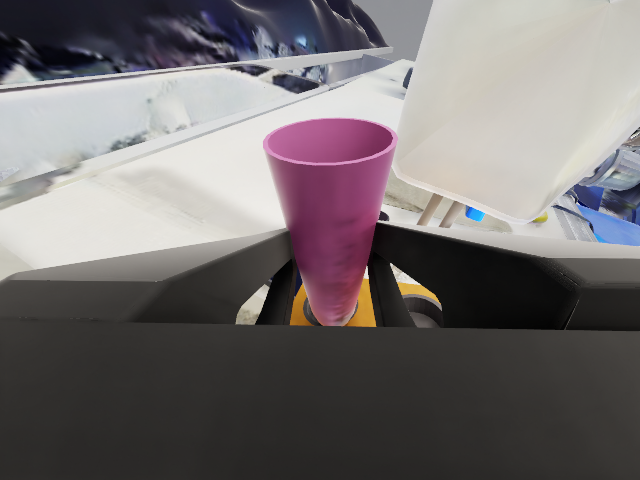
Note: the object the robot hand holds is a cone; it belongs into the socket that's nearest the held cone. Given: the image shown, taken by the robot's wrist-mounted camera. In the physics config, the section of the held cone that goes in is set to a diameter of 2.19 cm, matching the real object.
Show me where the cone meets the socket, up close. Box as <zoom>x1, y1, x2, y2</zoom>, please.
<zoom>160, 140, 440, 420</zoom>
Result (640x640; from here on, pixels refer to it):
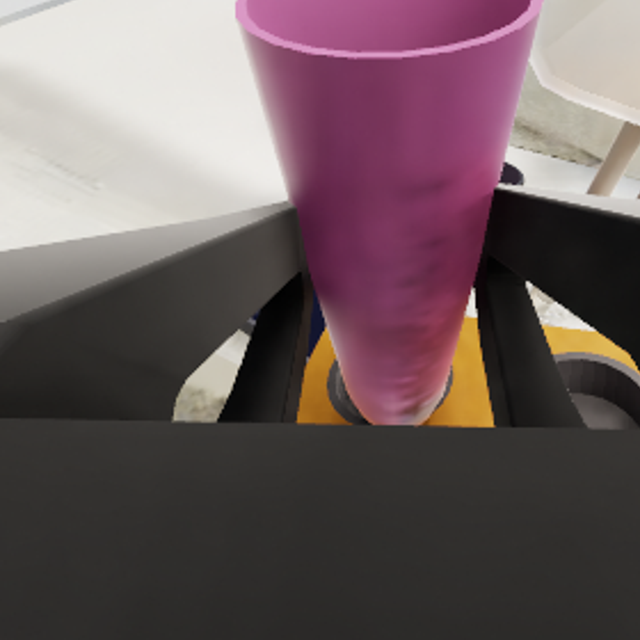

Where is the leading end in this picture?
(395, 395)

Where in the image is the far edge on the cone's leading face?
(388, 361)

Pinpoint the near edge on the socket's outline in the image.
(400, 420)

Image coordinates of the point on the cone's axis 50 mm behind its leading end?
(393, 215)

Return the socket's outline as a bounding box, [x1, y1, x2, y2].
[335, 334, 444, 422]

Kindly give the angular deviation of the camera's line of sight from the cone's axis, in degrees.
33°

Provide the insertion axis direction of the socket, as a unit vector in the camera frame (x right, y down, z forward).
[0.18, 0.80, 0.58]

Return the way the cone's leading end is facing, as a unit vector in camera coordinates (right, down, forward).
[0.04, 0.76, 0.65]

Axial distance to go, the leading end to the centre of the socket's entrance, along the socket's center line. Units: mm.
3.9 mm

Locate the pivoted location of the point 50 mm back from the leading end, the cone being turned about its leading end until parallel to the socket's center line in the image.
(350, 204)

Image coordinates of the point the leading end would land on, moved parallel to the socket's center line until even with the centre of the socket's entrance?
(398, 406)

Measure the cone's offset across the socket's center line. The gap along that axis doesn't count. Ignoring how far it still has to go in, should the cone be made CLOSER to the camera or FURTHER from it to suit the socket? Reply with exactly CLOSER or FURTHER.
FURTHER

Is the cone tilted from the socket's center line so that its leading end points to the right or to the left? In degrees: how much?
Left, 7°

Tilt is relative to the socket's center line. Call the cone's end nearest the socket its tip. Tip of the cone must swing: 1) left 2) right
2

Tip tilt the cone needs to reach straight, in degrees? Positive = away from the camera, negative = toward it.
-6°

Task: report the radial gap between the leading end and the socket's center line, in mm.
9.2 mm
